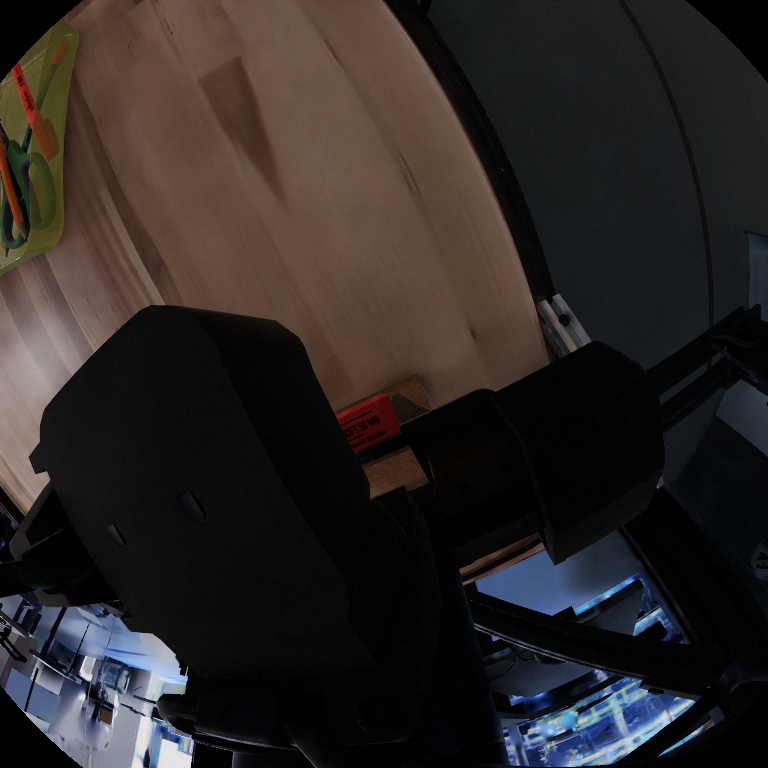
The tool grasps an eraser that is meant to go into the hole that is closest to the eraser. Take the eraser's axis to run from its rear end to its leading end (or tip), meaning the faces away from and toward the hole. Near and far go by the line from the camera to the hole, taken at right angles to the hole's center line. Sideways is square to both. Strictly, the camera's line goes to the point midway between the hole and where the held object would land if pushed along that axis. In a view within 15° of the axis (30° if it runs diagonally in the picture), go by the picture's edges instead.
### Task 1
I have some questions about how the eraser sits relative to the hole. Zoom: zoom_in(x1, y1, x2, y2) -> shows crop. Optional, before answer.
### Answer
zoom_in(280, 370, 430, 520)
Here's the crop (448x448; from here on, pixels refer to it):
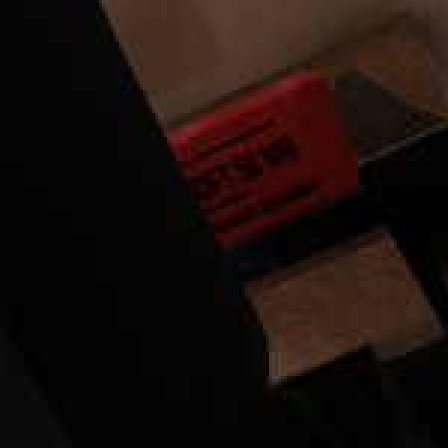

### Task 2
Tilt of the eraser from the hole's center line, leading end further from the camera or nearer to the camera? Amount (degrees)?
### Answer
nearer, 5 degrees

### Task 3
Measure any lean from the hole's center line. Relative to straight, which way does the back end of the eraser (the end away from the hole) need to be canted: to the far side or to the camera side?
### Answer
Camera side
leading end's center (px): (259, 218)
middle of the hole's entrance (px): (277, 249)
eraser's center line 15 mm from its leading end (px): (217, 149)
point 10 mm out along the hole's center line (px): (251, 207)
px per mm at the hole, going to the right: 5.7
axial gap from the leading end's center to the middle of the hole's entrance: 7.4 mm
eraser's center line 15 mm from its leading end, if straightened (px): (218, 152)
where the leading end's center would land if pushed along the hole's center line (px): (278, 248)
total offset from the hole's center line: 0.3 mm
